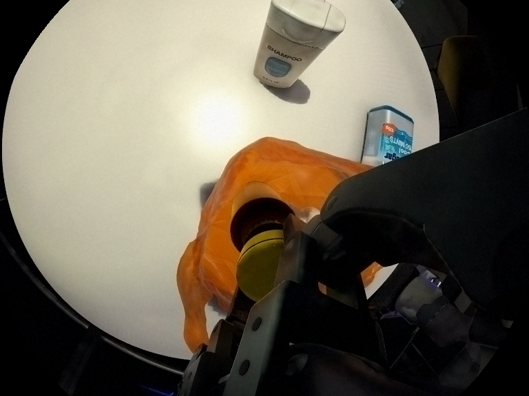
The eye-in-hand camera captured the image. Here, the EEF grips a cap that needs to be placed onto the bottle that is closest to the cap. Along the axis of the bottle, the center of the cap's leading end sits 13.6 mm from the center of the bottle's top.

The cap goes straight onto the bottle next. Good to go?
No. Swing the cap's tail end 8° right, pivoting on its leading end. Move the cap 2.0 mm toward the camera. Then push it straight on.
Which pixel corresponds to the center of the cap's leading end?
x=276, y=262
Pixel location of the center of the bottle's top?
x=271, y=247
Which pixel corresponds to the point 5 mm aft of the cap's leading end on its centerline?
x=276, y=267
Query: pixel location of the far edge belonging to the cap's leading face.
x=285, y=288
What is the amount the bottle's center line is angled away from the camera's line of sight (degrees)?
30°
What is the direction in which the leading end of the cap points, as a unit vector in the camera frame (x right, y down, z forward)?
[0.00, -0.25, 0.97]
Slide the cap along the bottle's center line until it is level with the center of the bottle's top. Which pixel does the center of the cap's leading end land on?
x=271, y=250
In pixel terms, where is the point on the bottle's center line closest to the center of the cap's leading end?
x=275, y=259
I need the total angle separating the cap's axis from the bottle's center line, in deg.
8°
